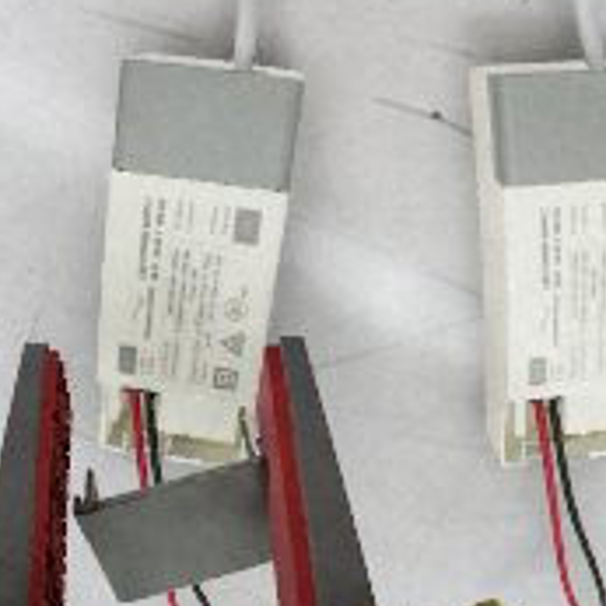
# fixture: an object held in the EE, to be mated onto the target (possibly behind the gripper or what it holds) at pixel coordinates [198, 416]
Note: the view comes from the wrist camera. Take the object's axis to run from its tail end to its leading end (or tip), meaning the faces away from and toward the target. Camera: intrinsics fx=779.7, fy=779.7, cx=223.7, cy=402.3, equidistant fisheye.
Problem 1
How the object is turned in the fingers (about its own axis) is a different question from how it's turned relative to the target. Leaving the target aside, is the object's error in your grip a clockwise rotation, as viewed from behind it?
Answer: No

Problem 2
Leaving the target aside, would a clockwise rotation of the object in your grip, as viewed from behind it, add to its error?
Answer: No

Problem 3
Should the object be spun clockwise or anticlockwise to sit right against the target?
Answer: clockwise

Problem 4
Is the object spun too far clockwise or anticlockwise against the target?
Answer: anticlockwise

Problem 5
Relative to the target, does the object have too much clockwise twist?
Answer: No.

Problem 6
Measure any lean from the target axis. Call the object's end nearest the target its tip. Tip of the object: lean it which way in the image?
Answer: Right

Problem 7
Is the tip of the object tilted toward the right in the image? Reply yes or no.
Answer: no

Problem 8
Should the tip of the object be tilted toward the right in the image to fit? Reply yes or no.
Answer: yes
